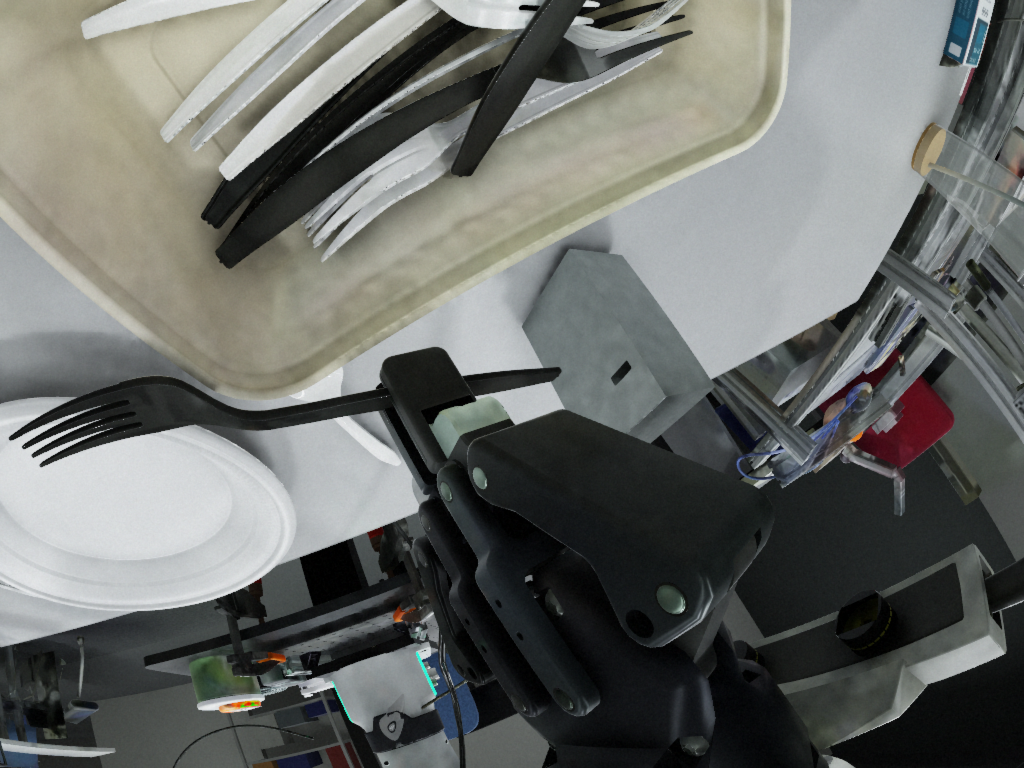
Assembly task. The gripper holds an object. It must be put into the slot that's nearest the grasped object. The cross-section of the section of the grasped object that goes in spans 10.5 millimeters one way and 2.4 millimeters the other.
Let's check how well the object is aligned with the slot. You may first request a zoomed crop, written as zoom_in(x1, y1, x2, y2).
zoom_in(410, 250, 640, 480)
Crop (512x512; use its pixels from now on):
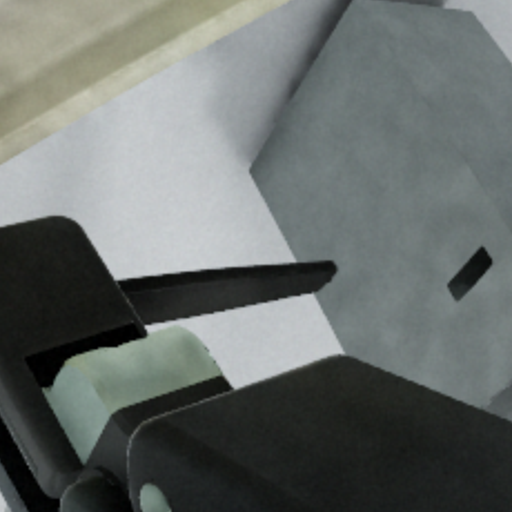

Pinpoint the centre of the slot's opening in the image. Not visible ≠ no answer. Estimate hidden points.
[469, 274]

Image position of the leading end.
[330, 275]

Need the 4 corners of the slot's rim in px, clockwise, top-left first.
[482, 244], [494, 263], [457, 303], [446, 285]

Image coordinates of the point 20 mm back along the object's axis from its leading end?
[231, 291]

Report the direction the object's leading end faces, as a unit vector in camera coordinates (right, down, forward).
[0.83, -0.14, 0.54]

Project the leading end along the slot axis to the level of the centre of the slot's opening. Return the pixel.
[455, 261]

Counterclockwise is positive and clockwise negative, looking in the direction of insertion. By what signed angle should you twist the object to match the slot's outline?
+6°

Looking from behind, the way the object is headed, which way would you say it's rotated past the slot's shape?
Clockwise.

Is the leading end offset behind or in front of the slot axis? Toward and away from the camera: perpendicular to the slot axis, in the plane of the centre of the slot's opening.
Behind

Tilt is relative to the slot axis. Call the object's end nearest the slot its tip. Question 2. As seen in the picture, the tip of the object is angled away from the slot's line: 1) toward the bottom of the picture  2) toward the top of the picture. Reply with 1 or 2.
2

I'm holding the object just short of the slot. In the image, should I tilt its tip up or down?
Down

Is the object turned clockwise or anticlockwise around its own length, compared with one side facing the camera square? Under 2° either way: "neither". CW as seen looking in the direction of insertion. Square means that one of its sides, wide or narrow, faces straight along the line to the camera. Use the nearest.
Anticlockwise
